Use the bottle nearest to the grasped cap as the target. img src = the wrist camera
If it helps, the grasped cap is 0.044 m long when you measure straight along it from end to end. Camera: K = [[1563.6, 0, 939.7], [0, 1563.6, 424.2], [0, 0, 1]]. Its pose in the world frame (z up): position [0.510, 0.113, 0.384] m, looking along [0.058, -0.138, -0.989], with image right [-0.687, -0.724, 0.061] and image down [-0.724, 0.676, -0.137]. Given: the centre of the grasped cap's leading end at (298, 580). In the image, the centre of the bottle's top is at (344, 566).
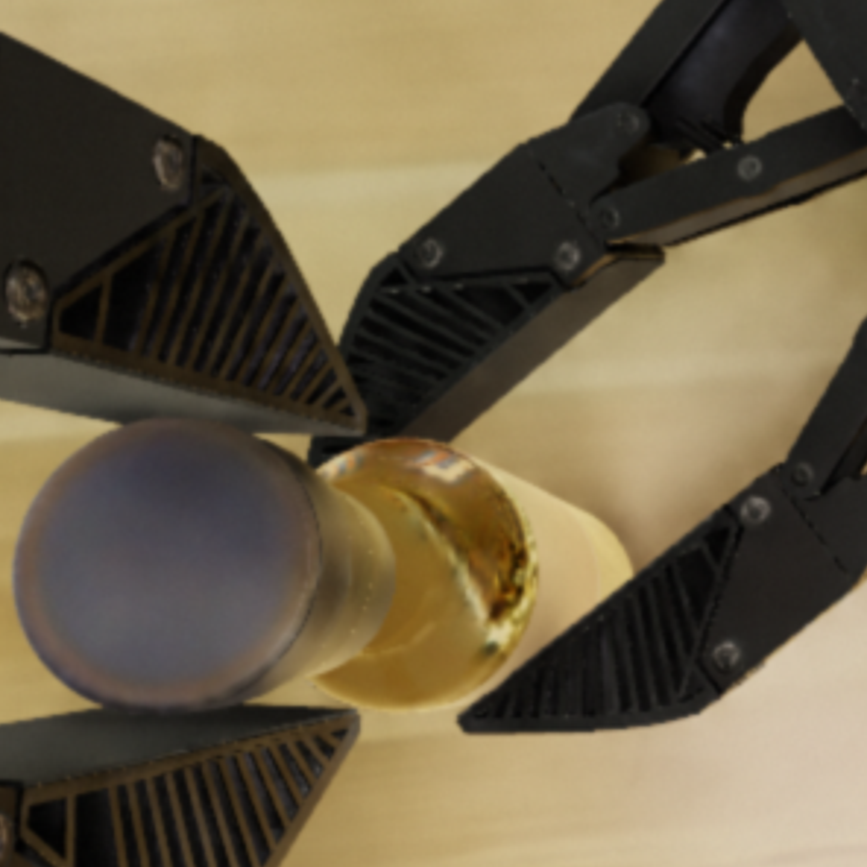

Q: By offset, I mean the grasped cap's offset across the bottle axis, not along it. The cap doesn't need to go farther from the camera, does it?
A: No, it doesn't.
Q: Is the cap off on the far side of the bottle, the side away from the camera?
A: Yes
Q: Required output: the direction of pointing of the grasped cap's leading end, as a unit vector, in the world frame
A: [0.02, 0.01, -1.00]
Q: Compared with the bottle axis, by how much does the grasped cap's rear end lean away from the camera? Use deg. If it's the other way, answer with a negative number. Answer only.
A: -1.4
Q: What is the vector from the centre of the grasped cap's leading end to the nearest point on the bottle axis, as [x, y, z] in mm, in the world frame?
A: [0.3, -3.3, 0.0]
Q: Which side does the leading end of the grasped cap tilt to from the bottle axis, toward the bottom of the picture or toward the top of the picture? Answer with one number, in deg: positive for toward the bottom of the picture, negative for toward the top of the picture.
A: -0.3
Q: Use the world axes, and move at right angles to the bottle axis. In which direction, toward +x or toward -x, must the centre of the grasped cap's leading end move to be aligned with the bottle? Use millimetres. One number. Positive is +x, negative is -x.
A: 0.3
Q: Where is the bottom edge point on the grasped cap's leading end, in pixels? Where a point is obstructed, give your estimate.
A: (280, 677)
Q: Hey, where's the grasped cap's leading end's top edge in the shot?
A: (316, 484)
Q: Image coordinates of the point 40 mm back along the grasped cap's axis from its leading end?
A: (184, 569)
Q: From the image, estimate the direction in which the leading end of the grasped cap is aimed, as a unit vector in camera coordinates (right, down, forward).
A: [-0.08, 0.13, 0.99]
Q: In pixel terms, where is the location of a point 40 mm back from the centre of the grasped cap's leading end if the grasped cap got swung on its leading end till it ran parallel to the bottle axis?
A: (175, 566)
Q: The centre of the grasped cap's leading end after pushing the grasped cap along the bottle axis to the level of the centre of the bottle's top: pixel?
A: (328, 583)
